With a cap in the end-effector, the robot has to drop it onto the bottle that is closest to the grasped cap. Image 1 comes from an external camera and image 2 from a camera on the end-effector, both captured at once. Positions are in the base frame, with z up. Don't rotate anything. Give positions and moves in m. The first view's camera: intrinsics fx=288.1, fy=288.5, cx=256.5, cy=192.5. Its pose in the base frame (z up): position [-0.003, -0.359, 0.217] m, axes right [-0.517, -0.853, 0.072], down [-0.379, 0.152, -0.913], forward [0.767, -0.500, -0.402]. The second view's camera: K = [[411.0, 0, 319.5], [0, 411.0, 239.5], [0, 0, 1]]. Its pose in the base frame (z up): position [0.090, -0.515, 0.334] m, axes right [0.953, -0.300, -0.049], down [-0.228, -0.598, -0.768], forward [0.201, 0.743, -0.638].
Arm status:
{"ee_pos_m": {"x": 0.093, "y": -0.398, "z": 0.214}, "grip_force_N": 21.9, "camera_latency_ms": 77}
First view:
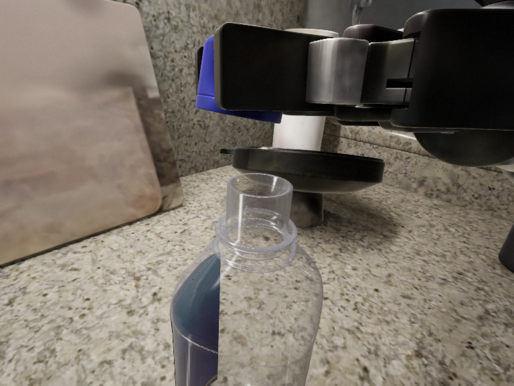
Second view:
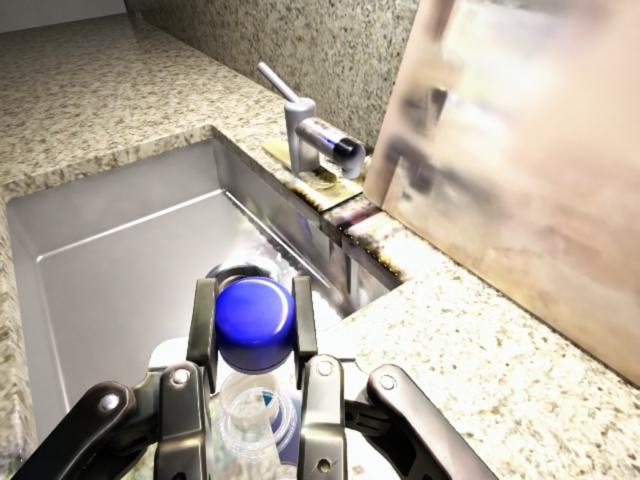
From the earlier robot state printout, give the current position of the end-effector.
{"x": 0.093, "y": -0.398, "z": 0.214}

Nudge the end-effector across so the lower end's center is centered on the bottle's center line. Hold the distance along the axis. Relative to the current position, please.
{"x": -0.008, "y": -0.006, "z": 0.000}

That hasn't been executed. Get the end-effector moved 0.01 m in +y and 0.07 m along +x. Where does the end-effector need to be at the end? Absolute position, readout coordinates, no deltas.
{"x": 0.163, "y": -0.388, "z": 0.214}
